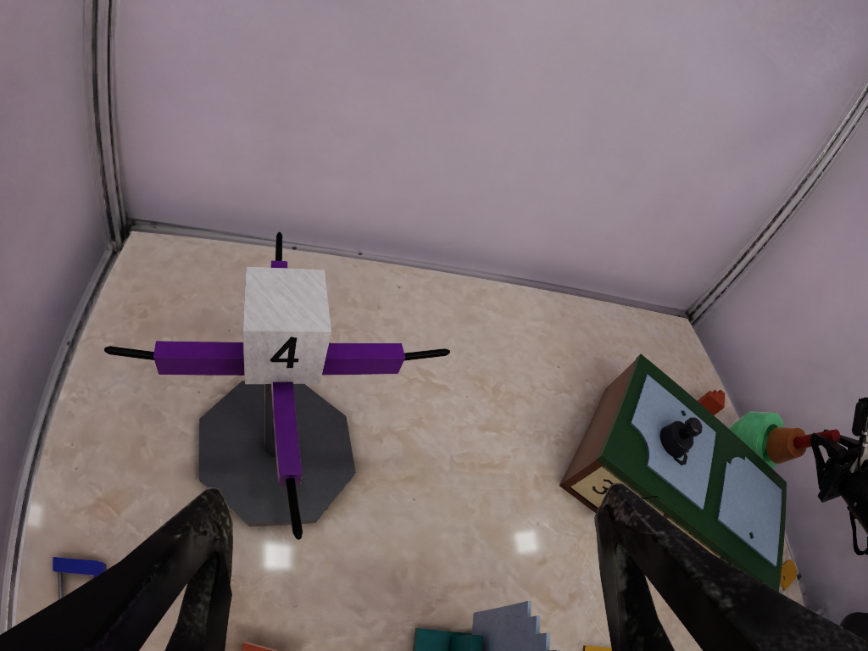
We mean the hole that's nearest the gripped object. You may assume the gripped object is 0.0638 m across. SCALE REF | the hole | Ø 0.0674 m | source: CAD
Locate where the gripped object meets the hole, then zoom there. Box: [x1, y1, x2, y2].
[728, 370, 868, 510]
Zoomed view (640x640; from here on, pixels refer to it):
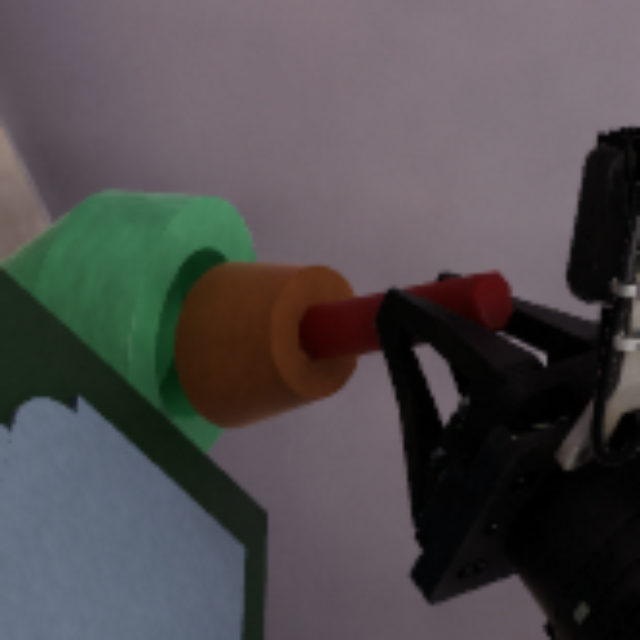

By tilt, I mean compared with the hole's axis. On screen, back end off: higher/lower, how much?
Higher, 9°

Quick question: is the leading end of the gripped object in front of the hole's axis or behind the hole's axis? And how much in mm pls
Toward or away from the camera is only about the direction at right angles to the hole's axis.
Can't tell exactly from this view: somewhere between 17 mm in front and 3 mm in front. A closer look or another angle would help.

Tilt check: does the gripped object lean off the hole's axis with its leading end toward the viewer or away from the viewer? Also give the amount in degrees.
away, 24°

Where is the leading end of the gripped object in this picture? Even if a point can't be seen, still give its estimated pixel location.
[236, 344]

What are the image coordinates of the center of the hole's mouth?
[198, 333]

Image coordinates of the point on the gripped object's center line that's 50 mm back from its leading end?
[314, 332]

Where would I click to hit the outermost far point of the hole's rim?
[235, 338]

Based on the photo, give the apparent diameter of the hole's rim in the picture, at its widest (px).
175 px

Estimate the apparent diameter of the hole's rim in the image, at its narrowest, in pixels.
78 px

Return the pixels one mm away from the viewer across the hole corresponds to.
1.2

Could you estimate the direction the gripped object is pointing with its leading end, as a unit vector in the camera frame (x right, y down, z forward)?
[0.10, 0.31, 0.94]

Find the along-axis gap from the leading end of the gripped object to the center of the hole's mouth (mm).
23 mm

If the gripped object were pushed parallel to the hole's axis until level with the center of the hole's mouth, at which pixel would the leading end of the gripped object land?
[189, 339]
